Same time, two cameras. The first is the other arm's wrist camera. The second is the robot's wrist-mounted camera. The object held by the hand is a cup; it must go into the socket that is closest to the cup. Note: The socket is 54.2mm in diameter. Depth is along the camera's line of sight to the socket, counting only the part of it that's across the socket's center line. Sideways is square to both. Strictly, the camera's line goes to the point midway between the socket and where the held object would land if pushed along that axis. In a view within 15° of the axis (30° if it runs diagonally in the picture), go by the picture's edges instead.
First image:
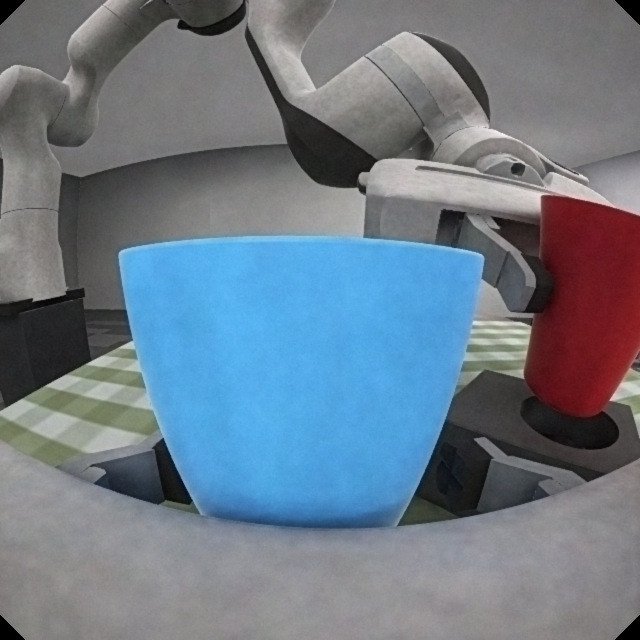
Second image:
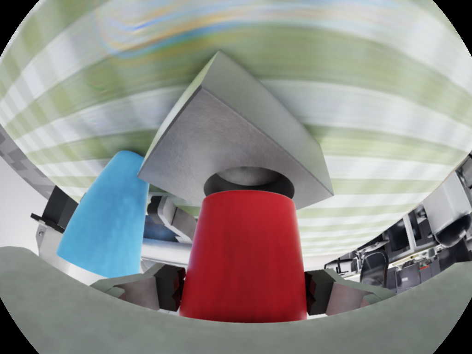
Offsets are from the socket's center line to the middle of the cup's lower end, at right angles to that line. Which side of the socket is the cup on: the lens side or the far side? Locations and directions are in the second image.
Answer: the lens side
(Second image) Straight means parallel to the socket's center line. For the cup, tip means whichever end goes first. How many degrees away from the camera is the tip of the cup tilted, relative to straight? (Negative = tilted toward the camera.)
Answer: -13°
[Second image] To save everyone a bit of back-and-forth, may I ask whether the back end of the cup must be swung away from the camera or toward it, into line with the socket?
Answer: Toward
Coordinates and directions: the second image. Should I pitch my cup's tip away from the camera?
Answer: Yes.
